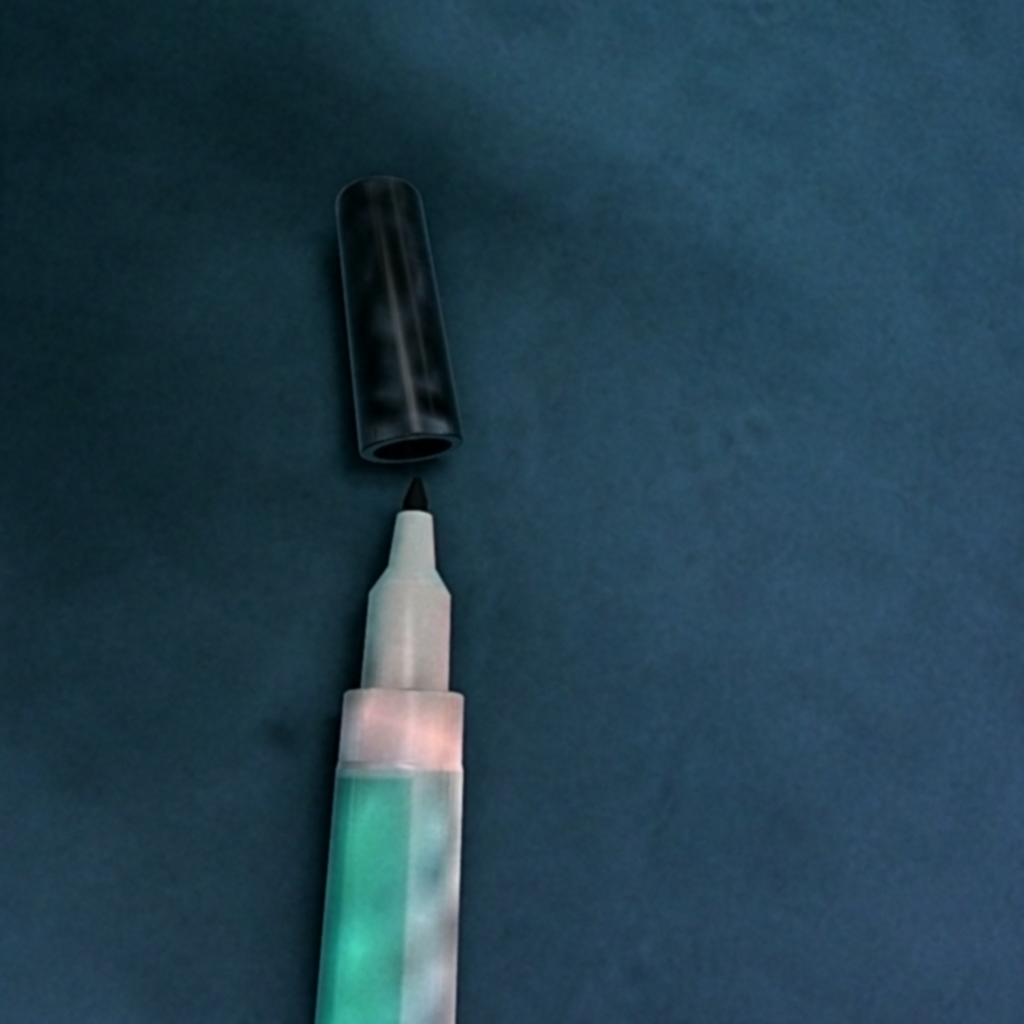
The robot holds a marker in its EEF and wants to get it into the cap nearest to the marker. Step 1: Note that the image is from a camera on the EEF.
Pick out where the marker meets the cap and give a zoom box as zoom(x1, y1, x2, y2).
zoom(230, 420, 500, 690)
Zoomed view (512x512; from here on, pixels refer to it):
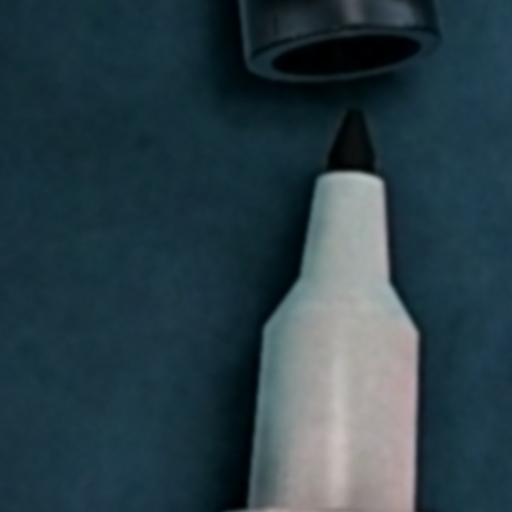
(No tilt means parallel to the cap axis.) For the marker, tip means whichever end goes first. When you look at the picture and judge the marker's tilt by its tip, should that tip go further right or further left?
The tip should go further left.
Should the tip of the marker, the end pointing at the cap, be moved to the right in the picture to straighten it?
No
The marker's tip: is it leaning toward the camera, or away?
away
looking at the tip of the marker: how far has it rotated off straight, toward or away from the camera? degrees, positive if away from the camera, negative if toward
+9°
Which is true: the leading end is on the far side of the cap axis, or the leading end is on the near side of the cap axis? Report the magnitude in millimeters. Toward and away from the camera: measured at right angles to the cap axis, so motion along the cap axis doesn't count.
2 mm to the near side
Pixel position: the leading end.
(354, 112)
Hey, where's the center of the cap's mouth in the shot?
(346, 55)
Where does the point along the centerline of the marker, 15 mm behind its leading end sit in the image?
(344, 293)
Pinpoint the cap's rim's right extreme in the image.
(421, 46)
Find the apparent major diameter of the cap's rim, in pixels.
152
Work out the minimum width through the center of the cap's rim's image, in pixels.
38
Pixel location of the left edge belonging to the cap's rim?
(271, 65)
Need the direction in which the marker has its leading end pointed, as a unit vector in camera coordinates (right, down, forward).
[0.01, -0.94, 0.33]
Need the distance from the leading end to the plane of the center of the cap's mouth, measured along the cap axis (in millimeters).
5
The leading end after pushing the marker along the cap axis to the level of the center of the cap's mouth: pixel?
(345, 48)
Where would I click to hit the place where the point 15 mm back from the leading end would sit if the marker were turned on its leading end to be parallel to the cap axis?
(380, 297)
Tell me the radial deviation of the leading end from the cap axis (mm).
2
